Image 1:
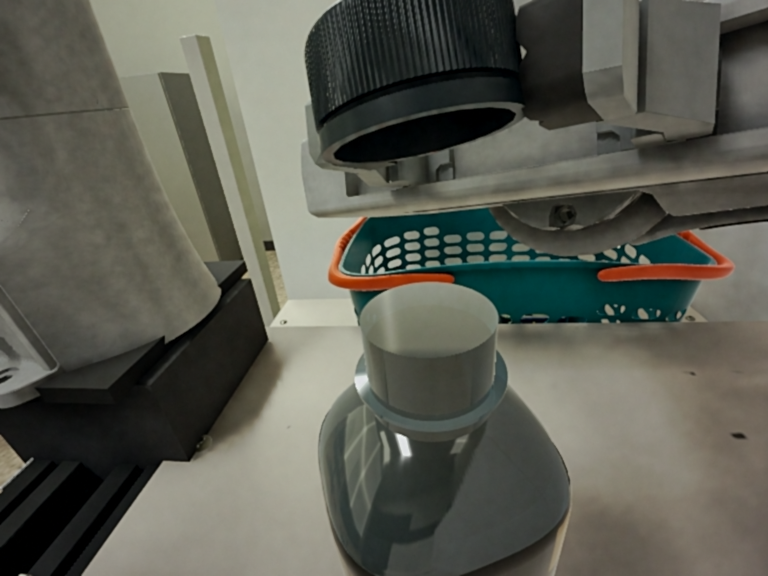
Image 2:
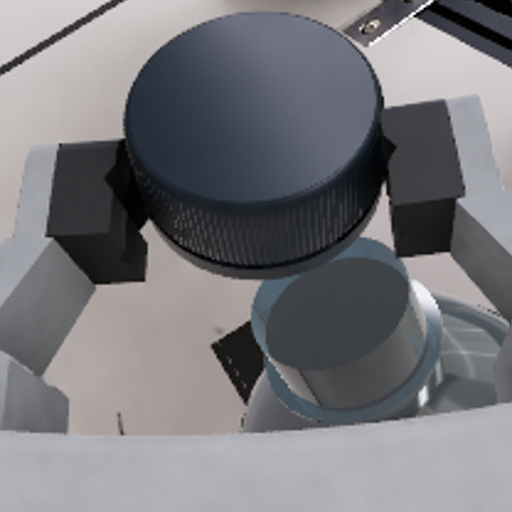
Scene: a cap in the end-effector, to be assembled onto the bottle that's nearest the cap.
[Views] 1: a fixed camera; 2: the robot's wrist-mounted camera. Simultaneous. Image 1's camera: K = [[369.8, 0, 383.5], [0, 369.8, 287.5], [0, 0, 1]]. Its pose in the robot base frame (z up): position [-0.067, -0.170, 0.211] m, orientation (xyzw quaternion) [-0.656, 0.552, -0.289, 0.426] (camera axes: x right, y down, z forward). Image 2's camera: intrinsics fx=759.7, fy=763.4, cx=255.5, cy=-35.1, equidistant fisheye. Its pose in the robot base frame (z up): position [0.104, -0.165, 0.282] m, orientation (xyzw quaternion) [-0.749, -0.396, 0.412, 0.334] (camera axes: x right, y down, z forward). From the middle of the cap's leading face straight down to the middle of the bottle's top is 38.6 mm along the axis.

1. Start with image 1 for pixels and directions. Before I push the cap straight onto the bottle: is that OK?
Not yet. Swing the cap's top 7 deg right and 17 deg toward the camera, pivoting on its leading end. Shift the cap 2 mm toward the camera. Then push it straight on.
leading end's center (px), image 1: (421, 140)
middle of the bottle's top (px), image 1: (427, 313)
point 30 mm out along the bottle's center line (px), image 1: (421, 187)
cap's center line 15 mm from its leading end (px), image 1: (407, 57)
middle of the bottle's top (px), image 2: (328, 299)
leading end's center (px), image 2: (262, 174)
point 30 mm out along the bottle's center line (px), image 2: (276, 201)
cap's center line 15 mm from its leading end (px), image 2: (253, 115)
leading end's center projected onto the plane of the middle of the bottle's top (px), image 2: (332, 305)
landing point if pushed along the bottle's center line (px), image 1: (428, 309)
